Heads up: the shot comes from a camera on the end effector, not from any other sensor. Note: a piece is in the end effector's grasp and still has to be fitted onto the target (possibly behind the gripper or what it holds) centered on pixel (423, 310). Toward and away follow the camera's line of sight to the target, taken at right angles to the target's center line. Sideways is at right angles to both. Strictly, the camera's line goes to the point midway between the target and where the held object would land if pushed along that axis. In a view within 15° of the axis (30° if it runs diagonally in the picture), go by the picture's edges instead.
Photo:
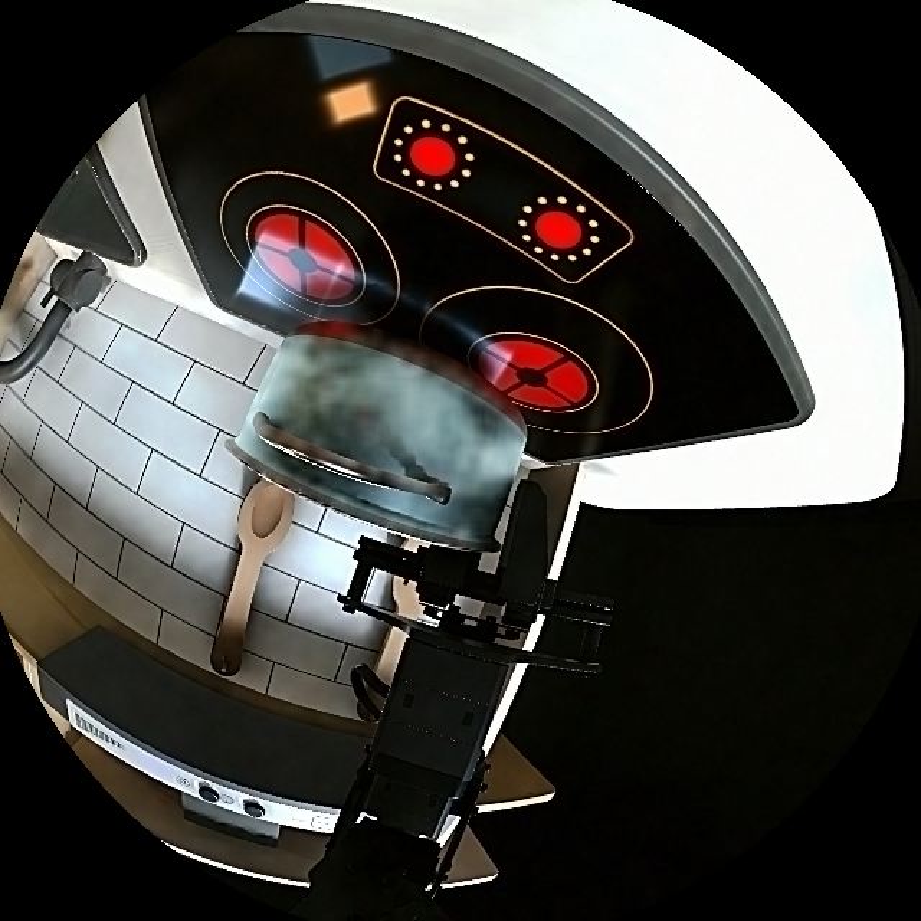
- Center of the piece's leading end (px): (409, 379)
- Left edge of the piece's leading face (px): (305, 337)
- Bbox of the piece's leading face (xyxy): [304, 317, 521, 425]
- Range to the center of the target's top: 13.7 cm
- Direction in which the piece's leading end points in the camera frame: [0.36, -0.93, 0.08]
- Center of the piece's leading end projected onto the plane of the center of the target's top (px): (427, 342)

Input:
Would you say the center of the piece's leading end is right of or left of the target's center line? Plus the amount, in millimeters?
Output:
Right, 8.0 mm

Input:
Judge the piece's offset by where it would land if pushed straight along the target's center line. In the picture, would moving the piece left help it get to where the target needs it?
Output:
Yes

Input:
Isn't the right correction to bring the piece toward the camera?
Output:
Yes

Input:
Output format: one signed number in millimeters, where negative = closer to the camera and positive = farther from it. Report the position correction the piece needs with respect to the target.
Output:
-21.5

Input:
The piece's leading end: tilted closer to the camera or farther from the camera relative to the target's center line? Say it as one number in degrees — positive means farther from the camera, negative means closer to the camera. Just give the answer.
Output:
-9

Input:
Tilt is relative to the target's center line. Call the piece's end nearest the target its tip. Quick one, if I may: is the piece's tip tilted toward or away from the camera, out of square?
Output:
Toward
